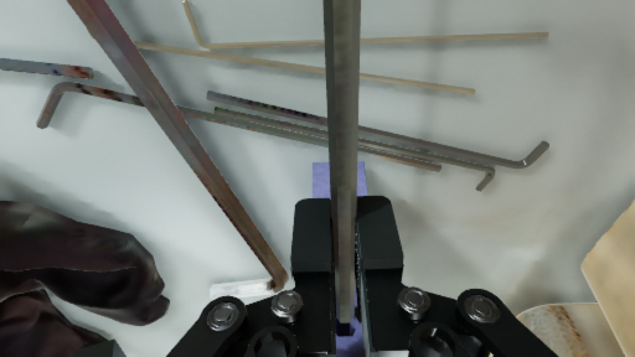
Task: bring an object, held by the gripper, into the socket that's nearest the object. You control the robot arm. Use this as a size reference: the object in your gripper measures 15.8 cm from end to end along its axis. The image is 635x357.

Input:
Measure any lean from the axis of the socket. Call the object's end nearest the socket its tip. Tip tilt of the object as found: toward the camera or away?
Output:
As found, the tip is tilted 6.5° toward the camera.

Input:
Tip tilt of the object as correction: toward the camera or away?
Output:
As correction, the tip should be tilted 6.5° away from the camera.

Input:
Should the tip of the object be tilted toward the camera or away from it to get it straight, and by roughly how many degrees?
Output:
Away from the camera, 6.5°

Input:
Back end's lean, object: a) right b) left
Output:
b

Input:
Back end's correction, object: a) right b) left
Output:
a

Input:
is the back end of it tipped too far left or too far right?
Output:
left
